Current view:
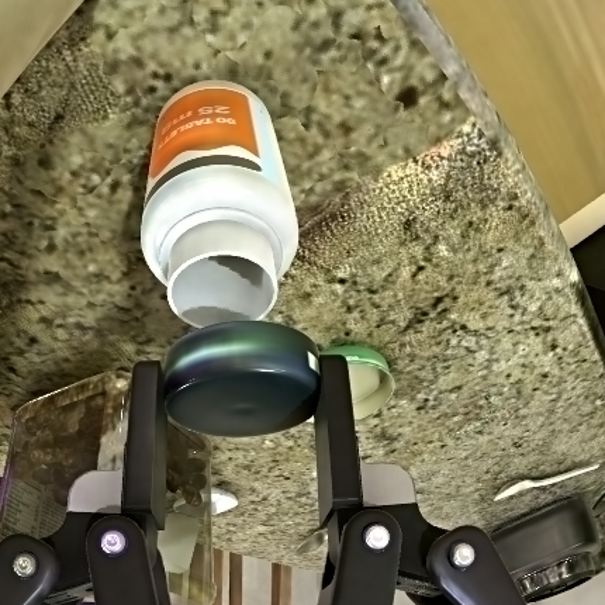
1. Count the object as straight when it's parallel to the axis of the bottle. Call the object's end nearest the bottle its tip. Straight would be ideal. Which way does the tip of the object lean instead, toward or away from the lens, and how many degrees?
Toward the lens, 9°

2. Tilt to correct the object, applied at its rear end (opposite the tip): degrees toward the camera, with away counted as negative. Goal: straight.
9°

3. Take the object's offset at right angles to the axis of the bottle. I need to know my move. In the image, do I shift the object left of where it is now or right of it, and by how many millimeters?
Left of it, 4.0 mm

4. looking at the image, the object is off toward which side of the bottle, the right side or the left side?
the right side

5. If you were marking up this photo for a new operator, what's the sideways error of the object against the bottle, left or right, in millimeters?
Right, 4.0 mm

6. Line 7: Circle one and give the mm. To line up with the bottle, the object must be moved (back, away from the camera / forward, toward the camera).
Forward, toward the camera, 3.3 mm

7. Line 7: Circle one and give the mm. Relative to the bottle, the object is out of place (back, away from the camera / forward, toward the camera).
Back, away from the camera, 3.3 mm

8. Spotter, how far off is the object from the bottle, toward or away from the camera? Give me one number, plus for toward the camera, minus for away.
-3.3 mm
